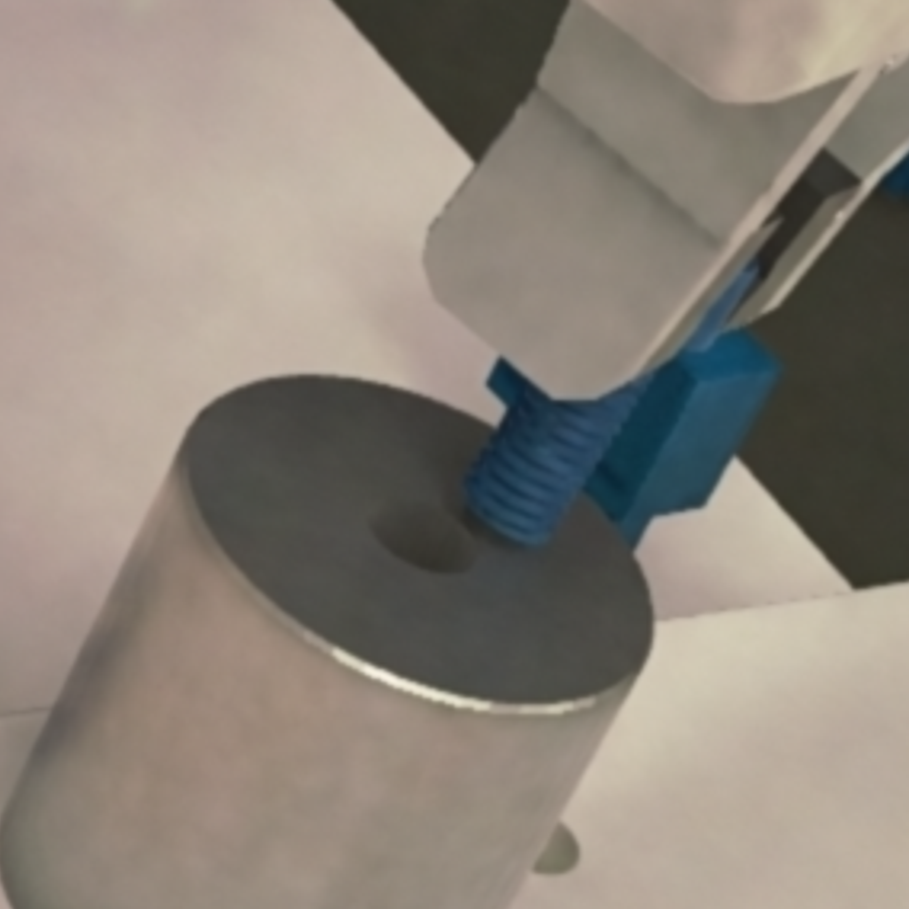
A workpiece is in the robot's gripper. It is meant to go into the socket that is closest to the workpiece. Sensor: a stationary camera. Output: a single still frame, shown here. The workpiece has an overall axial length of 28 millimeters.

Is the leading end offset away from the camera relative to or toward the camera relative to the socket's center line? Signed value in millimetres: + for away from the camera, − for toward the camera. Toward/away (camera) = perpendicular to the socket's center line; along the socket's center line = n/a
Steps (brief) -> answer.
Leading end at (502, 513), socket at (423, 535)
Gap along the axis ≈ 1.1 mm
Pushed straight in, it lands at (496, 524)
Its miss has a component of 42.7 px away from the camera
Scale that way ≈ 7.0 px/mm
Offset = 42.7 / 7.0 = 6.1 mm
So: 6.1

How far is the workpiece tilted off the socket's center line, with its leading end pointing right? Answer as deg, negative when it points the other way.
-4

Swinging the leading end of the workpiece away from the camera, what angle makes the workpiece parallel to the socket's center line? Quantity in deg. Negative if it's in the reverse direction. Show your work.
Leading end at (502, 513)
10 mm back along its center line: (567, 410)
If it were straight, that would be at (555, 413)
The difference has a component of 10.7 px away from the camera
At about 6.7 px/mm, that's 10.7 / 6.7 = 1.6 mm
Its rear end leans asin(1.6 / 10) = 9° that way, so its leading end points toward the camera
So: 9

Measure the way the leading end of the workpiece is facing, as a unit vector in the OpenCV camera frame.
[-0.53, 0.79, 0.31]

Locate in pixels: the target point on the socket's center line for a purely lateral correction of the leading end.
(429, 524)
